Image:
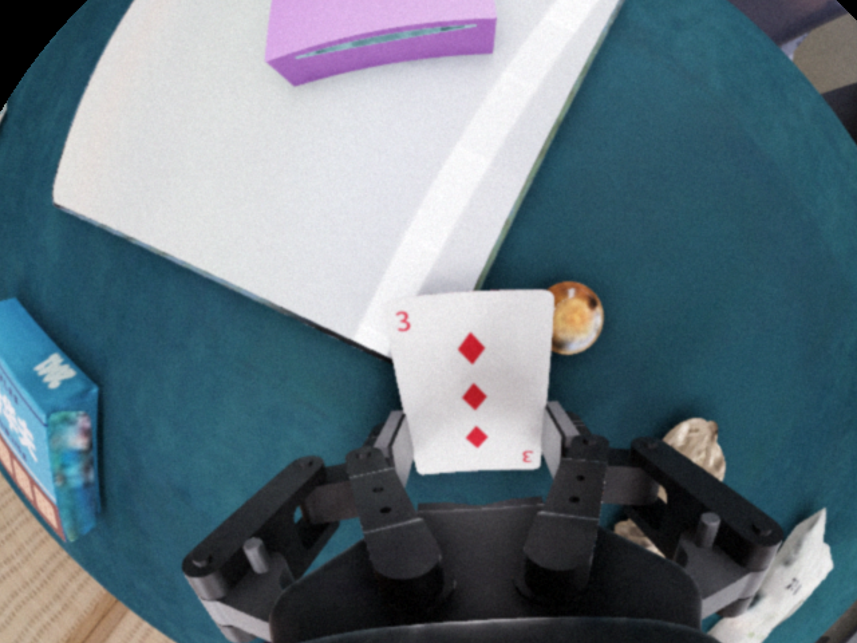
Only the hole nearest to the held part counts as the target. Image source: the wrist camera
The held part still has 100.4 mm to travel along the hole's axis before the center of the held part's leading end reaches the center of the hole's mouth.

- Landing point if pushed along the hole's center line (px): x=444, y=27
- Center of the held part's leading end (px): x=467, y=292
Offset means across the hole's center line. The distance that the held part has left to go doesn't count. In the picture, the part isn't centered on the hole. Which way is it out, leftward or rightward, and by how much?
Rightward, 22.2 mm
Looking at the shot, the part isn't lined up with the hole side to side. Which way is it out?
Right
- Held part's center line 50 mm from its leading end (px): x=475, y=410
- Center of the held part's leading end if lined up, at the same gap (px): x=400, y=298
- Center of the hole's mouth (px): x=383, y=38
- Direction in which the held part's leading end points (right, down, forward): [-0.07, -0.81, -0.59]
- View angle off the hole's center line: 54°
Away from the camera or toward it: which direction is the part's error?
Toward the camera.
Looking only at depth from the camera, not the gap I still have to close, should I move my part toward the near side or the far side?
Toward the far side.
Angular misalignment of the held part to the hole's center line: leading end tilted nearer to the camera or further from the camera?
Nearer
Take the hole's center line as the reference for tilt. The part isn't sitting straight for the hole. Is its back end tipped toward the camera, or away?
Away
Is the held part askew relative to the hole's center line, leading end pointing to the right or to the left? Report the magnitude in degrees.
Left, 1°
